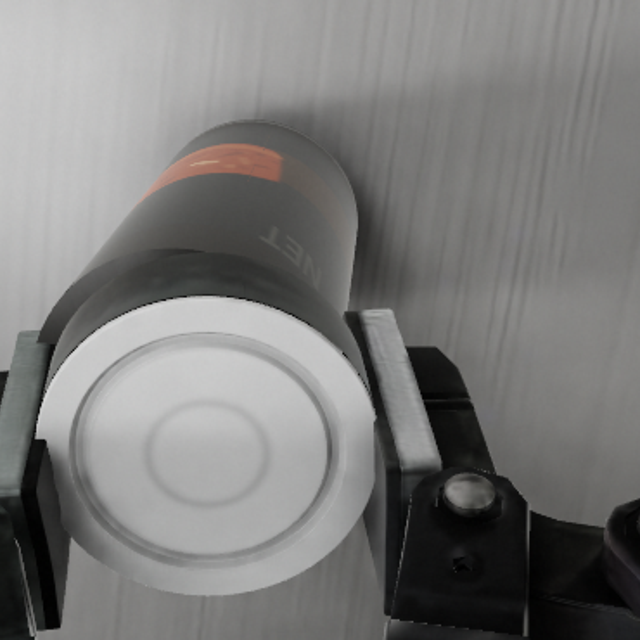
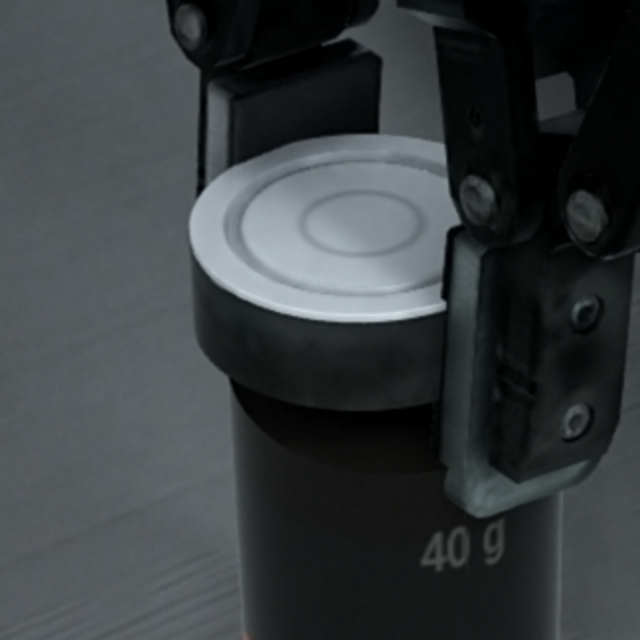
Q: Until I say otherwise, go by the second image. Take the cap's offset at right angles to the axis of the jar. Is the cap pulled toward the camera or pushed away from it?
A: pushed

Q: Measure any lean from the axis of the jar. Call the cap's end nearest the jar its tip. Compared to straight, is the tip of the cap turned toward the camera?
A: Yes

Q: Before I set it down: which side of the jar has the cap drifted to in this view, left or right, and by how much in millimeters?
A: Left, 4 millimeters

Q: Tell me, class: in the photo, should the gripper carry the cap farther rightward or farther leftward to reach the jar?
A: It should carry it farther rightward.

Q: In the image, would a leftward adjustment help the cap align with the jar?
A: No
